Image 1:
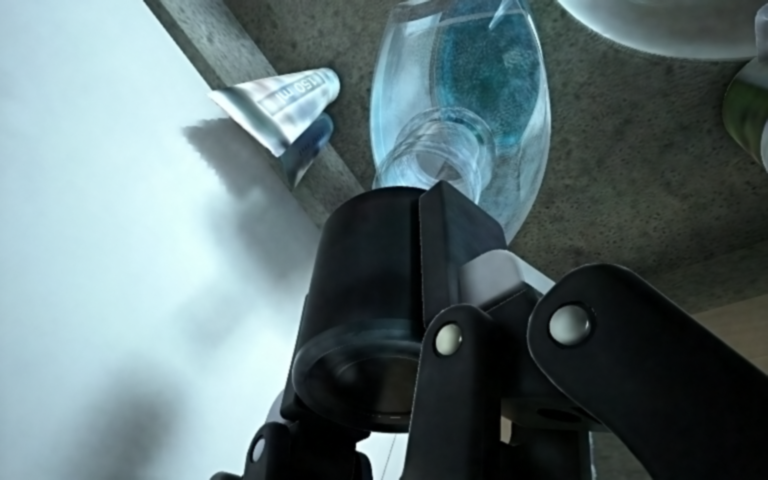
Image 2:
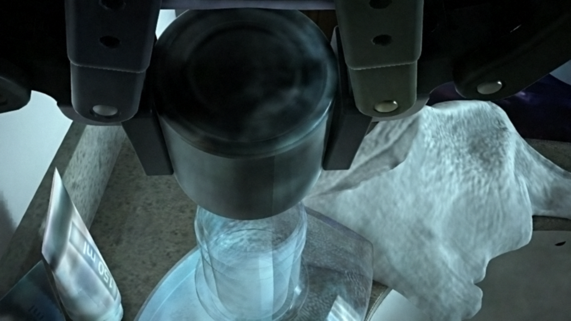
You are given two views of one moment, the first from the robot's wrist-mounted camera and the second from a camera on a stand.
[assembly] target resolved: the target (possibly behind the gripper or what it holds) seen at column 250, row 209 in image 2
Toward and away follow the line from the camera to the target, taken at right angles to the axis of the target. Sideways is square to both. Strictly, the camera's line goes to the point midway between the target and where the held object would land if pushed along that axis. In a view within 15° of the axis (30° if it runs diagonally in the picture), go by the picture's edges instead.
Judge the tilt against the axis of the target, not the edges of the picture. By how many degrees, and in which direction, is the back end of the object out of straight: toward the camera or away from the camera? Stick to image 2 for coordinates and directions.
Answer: 18.1°, toward the camera
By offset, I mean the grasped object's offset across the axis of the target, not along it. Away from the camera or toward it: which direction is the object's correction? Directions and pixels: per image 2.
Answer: Away from the camera.
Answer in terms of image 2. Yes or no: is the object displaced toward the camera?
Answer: Yes
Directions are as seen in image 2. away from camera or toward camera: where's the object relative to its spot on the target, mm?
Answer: toward camera, 0.7 mm
